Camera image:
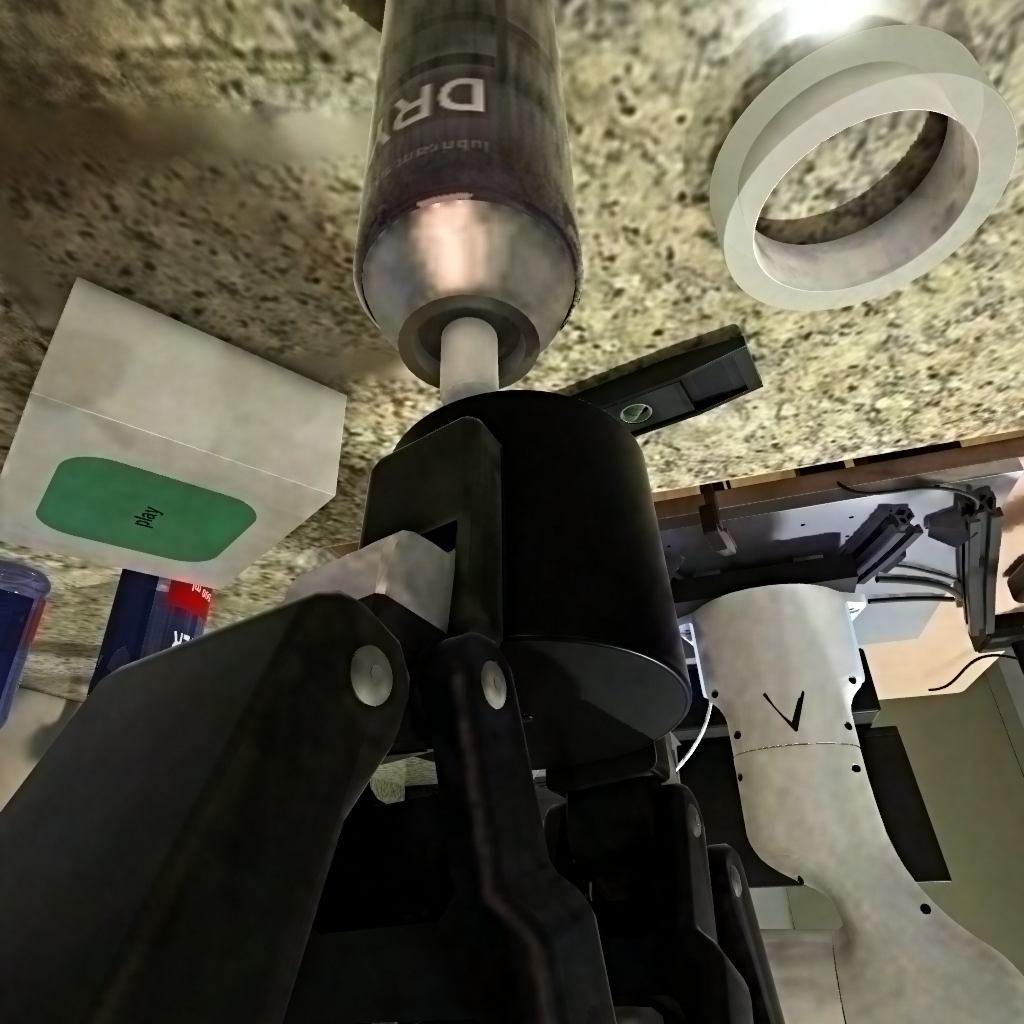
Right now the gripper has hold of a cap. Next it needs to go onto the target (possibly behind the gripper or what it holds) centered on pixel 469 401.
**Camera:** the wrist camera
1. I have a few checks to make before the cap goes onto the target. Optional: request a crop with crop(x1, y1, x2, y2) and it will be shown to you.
crop(290, 270, 750, 730)
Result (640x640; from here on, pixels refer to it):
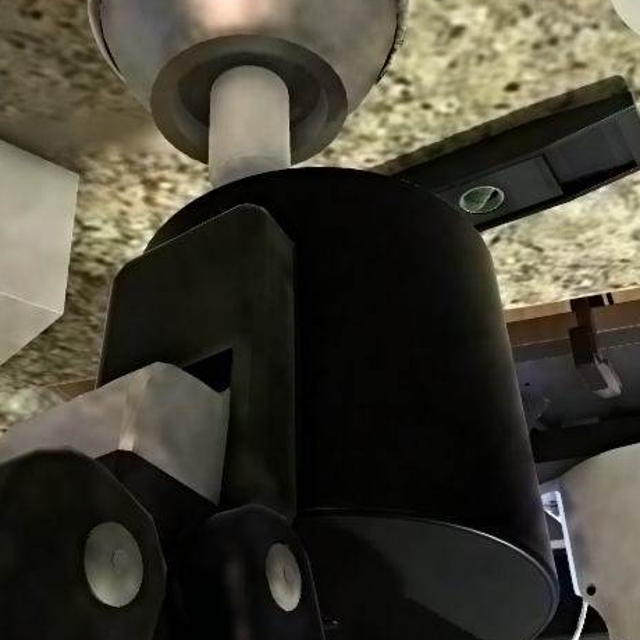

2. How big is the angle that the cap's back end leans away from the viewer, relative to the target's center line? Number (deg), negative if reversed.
-10

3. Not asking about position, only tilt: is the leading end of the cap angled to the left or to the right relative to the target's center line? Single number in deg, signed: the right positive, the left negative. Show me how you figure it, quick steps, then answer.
Leading end at x=315, y=304
30 mm back along its center line: x=322, y=488
If it were straight, that would be at x=322, y=506
The difference has a component of 0.8 px to the left
At about 7.99 px/mm, that's 0.8 / 7.99 = 0.1 mm
Its back end leans asin(0.1 / 30) = 0° that way
Answer: 0

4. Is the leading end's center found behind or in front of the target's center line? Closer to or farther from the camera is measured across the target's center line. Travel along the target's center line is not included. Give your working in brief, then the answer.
Leading end at x=315, y=304, target at x=249, y=182
Gap along the axis ≈ 16.6 mm
Pushed straight on, it lands at x=311, y=209
Its miss has a component of 27.9 px away from the viewer
Scale that way ≈ 4.13 px/mm
Offset = 27.9 / 4.13 = 6.8 mm
Answer: behind

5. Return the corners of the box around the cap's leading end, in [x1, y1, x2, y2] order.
[134, 165, 494, 406]

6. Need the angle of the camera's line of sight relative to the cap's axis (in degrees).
49

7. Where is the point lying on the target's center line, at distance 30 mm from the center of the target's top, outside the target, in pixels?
x=248, y=367

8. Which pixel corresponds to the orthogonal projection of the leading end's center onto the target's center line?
x=249, y=279
